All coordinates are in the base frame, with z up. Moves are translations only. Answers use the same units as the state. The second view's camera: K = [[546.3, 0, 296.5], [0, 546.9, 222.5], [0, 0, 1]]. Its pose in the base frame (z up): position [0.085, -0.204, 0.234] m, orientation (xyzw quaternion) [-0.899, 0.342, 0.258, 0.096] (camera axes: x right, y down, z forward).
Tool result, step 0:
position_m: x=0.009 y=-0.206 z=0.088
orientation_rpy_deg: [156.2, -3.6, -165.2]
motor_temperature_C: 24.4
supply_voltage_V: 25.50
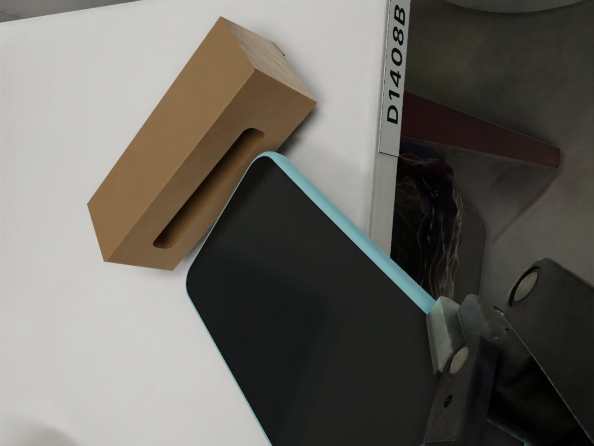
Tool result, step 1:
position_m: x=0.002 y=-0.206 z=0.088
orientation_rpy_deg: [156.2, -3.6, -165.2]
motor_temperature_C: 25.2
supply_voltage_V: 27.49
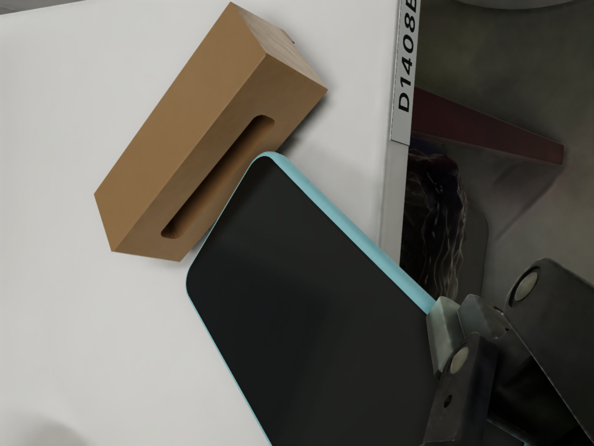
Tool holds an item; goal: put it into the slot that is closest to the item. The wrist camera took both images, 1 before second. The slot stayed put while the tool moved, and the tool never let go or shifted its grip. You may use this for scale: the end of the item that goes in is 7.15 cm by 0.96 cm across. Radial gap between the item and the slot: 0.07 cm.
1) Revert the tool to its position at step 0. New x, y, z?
x=0.009 y=-0.206 z=0.088
